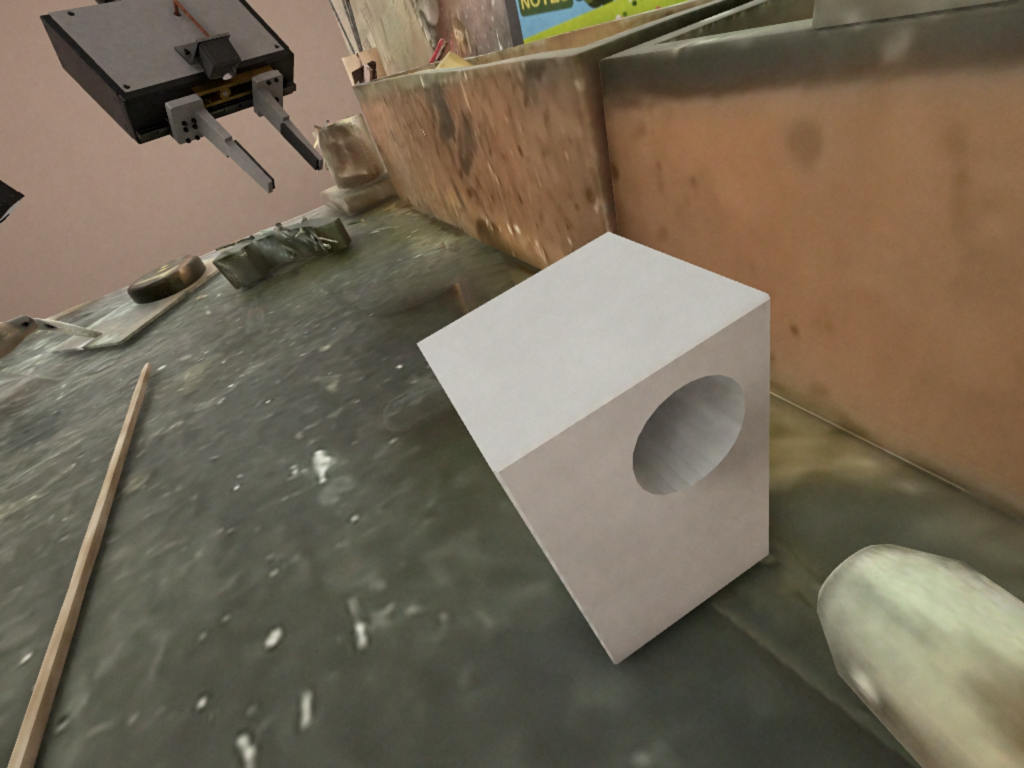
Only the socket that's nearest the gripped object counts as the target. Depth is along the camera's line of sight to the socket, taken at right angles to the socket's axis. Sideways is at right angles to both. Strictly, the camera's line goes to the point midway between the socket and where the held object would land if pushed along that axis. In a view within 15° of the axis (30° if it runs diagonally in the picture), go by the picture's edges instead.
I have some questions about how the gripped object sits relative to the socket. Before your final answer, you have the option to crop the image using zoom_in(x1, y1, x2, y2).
zoom_in(504, 220, 1024, 740)
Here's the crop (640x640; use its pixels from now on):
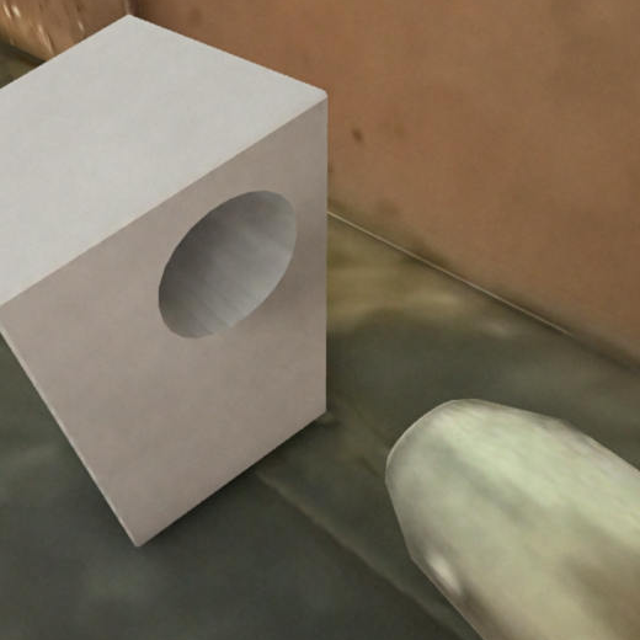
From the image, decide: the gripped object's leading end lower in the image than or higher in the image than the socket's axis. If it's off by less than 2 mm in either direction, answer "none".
none
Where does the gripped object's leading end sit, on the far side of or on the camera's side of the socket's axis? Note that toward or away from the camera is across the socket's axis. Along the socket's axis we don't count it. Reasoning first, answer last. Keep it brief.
Leading end at [422, 437], socket at [229, 269]
Gap along the axis ≈ 26.0 mm
Pushed straight in, it lands at [235, 283]
Its miss has a component of 13.6 px away from the camera
Scale that way ≈ 4.06 px/mm
Offset = 13.6 / 4.06 = 3.3 mm
Answer: Far side
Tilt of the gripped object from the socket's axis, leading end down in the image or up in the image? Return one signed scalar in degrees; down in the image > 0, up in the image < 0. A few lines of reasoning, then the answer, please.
Leading end at [422, 437]
10 mm back along its center line: [532, 532]
If it were straight, that would be at [535, 530]
The difference has a component of 3.2 px down in the image
At about 11.81 px/mm, that's 3.2 / 11.81 = 0.3 mm
Its rear end leans asin(0.3 / 10) = 2° that way, so its leading end points up in the image
Answer: -2
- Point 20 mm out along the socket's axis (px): [365, 379]
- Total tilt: 2°
